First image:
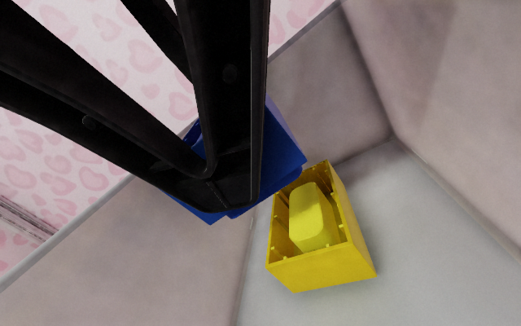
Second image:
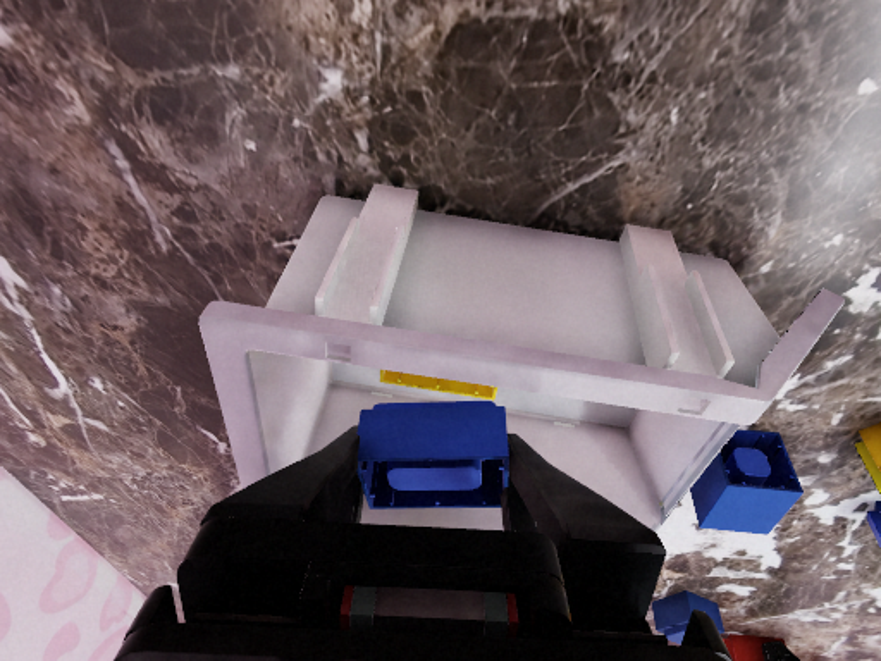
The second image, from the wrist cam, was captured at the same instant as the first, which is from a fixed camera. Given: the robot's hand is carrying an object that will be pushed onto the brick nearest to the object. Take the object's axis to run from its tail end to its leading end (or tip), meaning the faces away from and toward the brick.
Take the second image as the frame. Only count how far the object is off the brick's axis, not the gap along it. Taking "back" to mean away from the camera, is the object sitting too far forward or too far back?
too far back

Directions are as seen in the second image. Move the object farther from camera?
No

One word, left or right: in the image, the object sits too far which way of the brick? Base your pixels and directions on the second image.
right

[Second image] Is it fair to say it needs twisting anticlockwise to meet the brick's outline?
No

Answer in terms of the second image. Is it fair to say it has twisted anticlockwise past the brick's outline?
Yes

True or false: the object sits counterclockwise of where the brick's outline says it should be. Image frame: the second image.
True.

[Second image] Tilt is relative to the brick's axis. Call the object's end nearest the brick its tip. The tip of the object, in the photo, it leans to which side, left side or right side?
left

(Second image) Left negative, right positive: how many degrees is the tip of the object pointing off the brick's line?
-5°
